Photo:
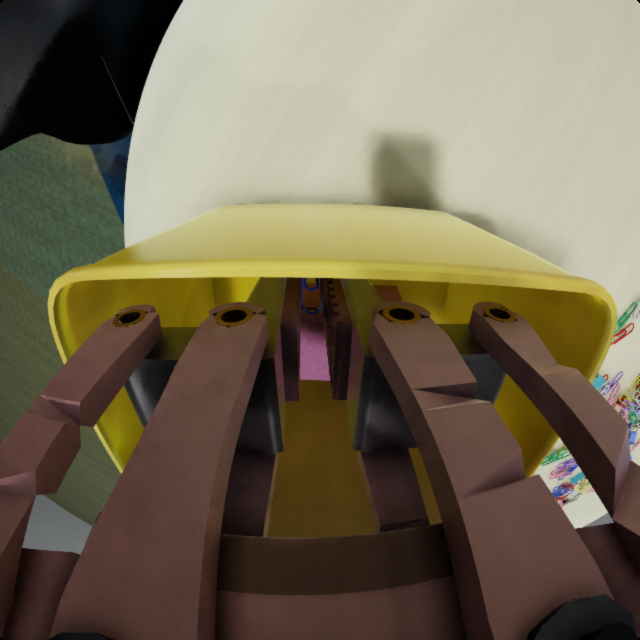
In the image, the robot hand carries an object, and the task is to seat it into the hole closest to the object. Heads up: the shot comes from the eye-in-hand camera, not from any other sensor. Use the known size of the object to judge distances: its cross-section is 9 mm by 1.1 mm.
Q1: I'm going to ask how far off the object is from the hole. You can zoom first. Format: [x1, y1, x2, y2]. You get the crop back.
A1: [250, 270, 350, 370]
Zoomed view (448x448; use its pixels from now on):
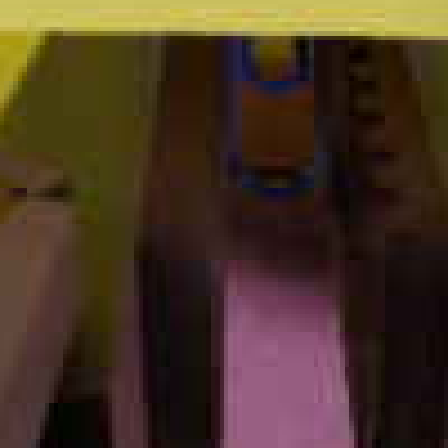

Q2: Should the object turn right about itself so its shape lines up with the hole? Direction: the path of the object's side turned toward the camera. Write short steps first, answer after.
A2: Across its leading end, its midline runs from (237,191) to (310,203)
Matched to the hole, that would run from (235,196) to (312,199)
So it's rolled about 16° left
=> yes

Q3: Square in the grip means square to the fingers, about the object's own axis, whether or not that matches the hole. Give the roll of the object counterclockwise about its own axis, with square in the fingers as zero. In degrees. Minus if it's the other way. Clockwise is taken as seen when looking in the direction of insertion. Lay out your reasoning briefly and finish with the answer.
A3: Across its leading end, its midline runs from (237,191) to (310,203)
Square in the fingers, that would run from (235,198) to (312,197)
So it's rolled about 22° clockwise
=> -22

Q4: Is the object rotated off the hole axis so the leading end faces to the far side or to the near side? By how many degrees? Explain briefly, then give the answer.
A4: Leading end at (273,197)
10 mm back along its center line: (273,88)
If it were straight, that would be at (272,88)
The difference has a component of 0.0 px to the far side
At about 4.67 px/mm, that's 0.0 / 4.67 = 0.0 mm
Its tail end leans asin(0.0 / 10) = 0° that way
=> 0°

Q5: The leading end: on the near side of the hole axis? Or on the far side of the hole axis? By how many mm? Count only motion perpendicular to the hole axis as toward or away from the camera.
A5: near side, 7.3 mm

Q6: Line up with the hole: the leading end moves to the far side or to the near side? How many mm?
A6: far side, 7.3 mm

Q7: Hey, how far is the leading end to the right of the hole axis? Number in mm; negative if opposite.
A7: -0.4

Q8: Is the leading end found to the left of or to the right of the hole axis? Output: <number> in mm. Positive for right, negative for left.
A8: -0.4
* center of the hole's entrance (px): (278,173)
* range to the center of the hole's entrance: 12.5 cm
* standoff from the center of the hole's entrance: 1.3 mm
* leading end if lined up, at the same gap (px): (278,160)
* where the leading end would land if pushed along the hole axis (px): (274,210)
